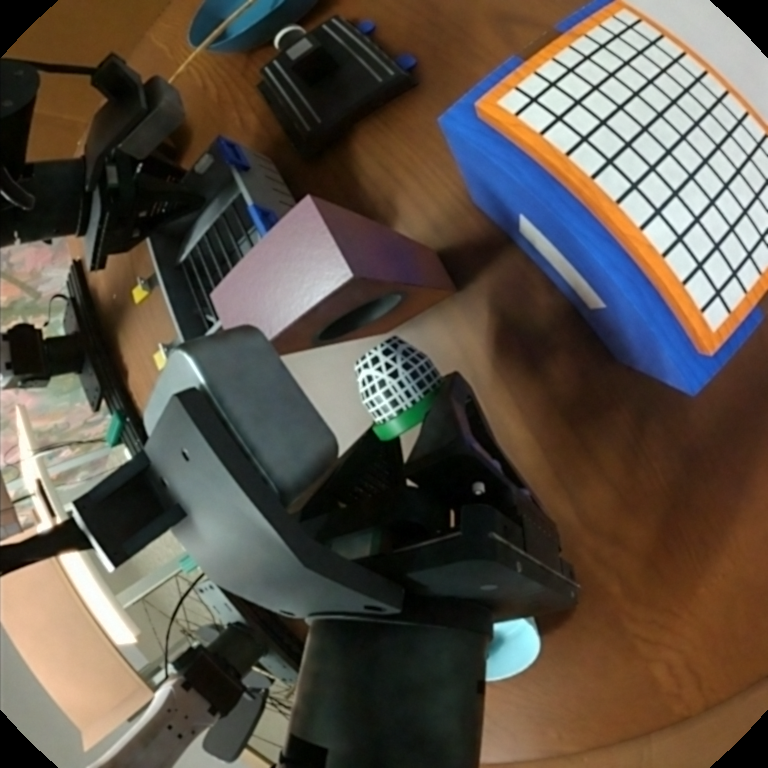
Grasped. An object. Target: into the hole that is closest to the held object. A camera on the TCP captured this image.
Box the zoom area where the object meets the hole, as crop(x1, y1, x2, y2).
crop(270, 270, 460, 460)
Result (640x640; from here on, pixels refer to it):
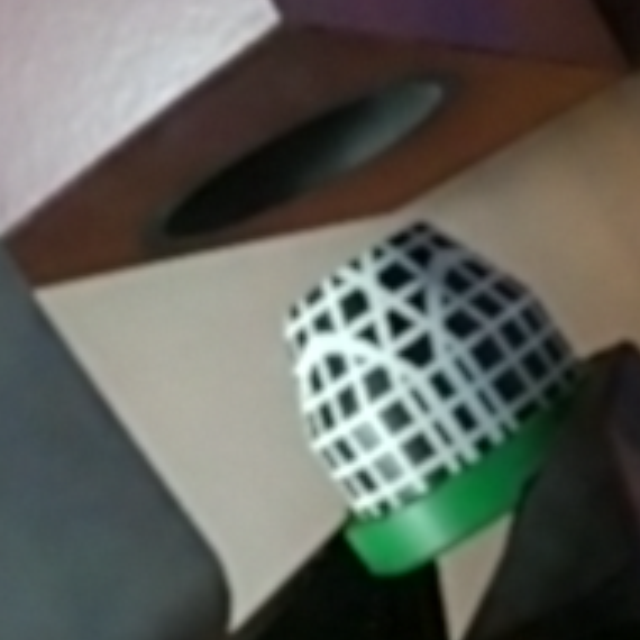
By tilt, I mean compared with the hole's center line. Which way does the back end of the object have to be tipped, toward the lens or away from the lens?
Toward the lens
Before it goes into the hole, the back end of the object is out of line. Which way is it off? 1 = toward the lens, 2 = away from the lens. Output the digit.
2
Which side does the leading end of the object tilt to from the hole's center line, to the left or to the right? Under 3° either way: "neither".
Left
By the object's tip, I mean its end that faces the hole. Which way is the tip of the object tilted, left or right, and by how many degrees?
Left, 8 degrees
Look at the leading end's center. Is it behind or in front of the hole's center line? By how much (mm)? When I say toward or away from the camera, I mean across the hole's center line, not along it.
Hard to tell from this view: somewhere between 2.0 mm in front and 9.0 mm behind. I'd look again from closer, or from another side.
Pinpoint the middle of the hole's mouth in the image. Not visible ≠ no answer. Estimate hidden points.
(302, 163)
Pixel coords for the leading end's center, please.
(353, 268)
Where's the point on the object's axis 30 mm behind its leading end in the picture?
(473, 440)
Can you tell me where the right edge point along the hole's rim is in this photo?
(440, 93)
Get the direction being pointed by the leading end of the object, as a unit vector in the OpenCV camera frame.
[-0.57, -0.82, -0.02]
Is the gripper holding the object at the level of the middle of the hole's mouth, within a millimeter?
No
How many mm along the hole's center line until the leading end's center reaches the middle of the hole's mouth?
16.6 mm
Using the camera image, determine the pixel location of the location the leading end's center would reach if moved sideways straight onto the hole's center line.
(355, 265)
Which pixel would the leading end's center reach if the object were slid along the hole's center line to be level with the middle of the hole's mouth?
(301, 168)
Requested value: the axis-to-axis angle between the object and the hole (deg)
8°
